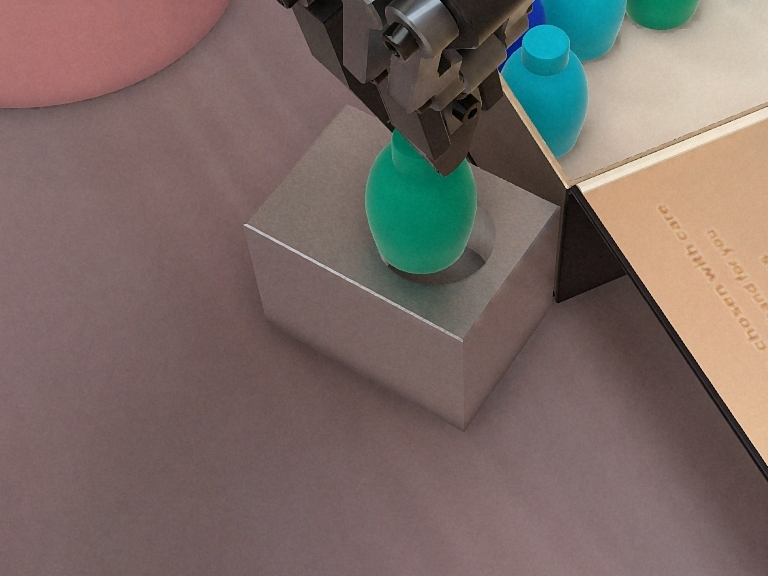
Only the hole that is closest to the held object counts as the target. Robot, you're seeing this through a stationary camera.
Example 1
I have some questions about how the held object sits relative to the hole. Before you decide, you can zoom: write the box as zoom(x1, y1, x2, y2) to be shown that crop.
zoom(310, 120, 590, 400)
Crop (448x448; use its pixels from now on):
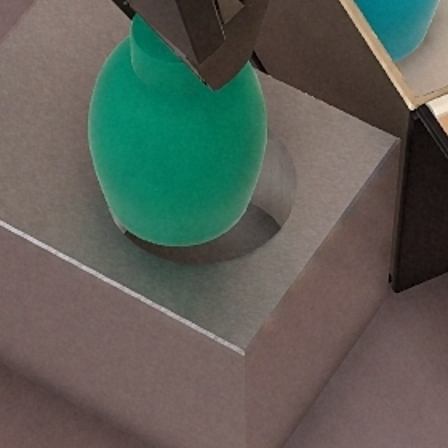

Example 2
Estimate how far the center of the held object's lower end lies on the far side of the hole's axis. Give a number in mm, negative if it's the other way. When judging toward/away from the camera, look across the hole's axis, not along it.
-2.1

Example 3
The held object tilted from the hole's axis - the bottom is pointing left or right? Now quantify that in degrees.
left, 1°

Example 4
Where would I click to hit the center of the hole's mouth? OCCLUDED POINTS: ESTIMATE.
(200, 183)

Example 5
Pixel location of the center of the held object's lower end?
(178, 188)

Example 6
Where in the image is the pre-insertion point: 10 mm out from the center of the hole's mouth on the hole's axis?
(199, 147)

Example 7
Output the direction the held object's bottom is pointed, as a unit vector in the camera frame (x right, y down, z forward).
[0.03, 0.53, 0.85]

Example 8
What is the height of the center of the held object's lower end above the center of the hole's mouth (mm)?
1.9 mm

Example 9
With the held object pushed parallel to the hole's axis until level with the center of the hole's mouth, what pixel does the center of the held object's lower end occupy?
(178, 195)
